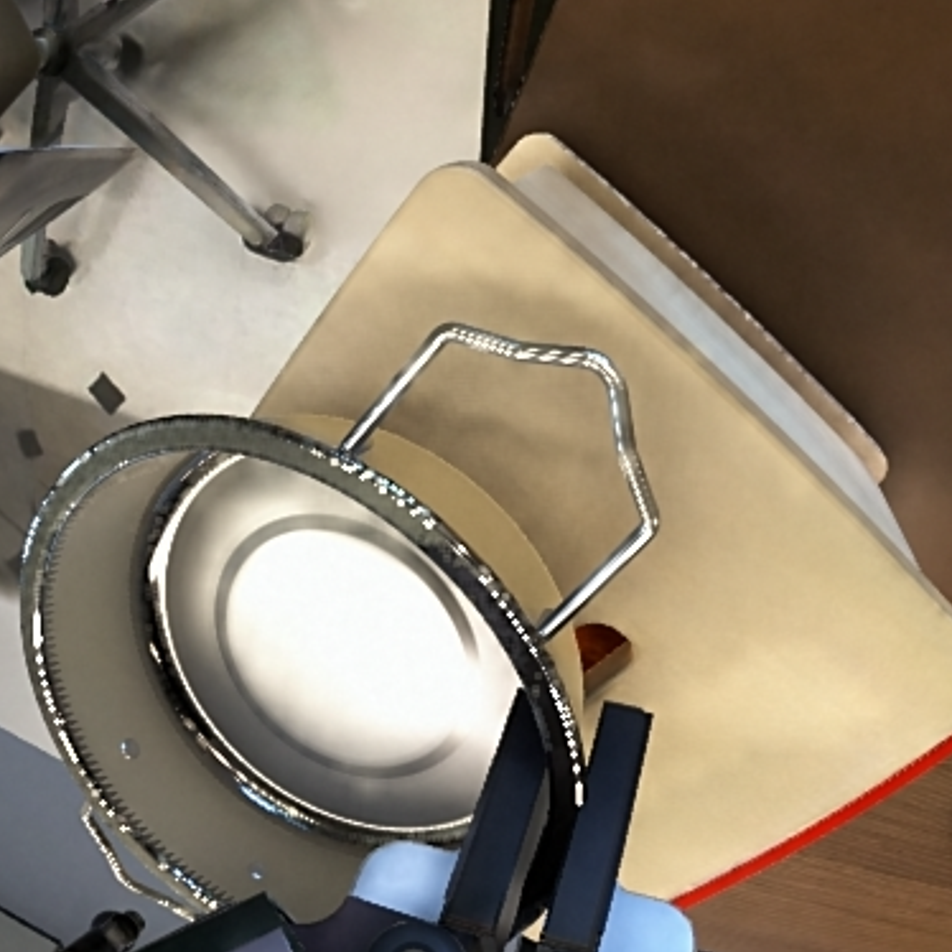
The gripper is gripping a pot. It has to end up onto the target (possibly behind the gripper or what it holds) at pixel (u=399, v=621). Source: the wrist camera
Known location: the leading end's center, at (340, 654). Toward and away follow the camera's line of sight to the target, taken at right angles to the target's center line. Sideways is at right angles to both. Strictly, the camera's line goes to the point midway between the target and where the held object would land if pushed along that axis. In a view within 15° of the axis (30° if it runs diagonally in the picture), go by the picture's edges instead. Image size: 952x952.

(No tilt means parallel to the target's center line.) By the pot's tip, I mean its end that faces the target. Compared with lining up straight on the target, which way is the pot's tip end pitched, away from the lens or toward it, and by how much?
Away from the lens, 8°
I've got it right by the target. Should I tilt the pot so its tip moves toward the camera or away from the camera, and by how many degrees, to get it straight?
Tip toward the camera, 8°
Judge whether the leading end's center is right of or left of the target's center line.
left
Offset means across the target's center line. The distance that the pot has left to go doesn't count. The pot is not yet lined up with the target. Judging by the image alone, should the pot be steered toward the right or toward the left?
Toward the right
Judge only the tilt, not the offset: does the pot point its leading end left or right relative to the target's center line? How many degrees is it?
right, 9°
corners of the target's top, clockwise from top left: (446, 140), (870, 527), (384, 865), (97, 660)
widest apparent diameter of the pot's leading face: 468 px
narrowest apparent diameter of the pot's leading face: 366 px
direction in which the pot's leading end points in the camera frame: [0.25, -0.22, 0.94]
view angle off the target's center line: 42°
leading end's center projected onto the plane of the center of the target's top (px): (363, 611)
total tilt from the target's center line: 12°
